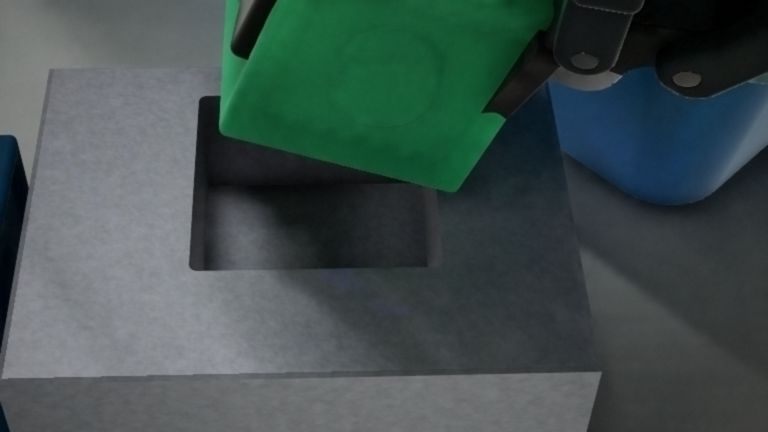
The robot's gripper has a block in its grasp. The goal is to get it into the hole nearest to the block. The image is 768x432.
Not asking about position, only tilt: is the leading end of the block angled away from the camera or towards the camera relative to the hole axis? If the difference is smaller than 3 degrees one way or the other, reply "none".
none

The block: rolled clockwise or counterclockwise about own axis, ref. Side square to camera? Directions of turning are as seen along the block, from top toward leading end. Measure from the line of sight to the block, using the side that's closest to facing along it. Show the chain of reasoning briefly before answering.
Across its leading end, its midline runs from [221, 47] to [448, 108]
Square to the camera, that would run from [230, 20] to [444, 136]
So it's rolled about 20° counterclockwise
Final answer: Counterclockwise

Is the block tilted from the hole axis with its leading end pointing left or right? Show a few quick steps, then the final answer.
Leading end at [338, 78]
20 mm back along its center line: [371, 16]
If it were straight, that would be at [338, 9]
The difference has a component of 33.4 px right
At about 4.67 px/mm, that's 33.4 / 4.67 = 7.2 mm
Its top leans asin(7.2 / 20) = 21° that way, so its leading end points left
Final answer: Left

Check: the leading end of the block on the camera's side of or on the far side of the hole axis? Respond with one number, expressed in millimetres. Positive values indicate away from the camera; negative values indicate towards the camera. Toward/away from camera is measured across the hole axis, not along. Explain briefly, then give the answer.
Leading end at [338, 78], hole at [315, 176]
Gap along the axis ≈ 19.5 mm
Pushed straight in, it lands at [337, 139]
Its miss has a component of 36.7 px away from the camera
Scale that way ≈ 3.1 px/mm
Offset = 36.7 / 3.1 = 11.8 mm
Final answer: 11.8

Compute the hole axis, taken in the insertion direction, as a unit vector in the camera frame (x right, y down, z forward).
[-0.03, 0.66, 0.75]

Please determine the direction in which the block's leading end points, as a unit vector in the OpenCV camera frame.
[-0.39, 0.60, 0.70]
